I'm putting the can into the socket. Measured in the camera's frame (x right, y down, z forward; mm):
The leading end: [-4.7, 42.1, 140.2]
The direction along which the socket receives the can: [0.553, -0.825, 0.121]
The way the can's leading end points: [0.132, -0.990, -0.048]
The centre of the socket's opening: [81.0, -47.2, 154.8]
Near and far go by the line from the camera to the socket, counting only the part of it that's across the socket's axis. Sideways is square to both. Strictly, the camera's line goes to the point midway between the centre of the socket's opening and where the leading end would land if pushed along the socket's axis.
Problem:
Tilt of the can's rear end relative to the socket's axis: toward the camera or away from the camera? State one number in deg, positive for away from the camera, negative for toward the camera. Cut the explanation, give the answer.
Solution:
+15

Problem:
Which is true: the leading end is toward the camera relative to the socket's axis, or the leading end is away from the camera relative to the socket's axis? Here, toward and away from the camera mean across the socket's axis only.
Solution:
Toward

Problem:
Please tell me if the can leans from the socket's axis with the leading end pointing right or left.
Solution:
Left

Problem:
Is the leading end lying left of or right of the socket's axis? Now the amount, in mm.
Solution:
21.1 mm left
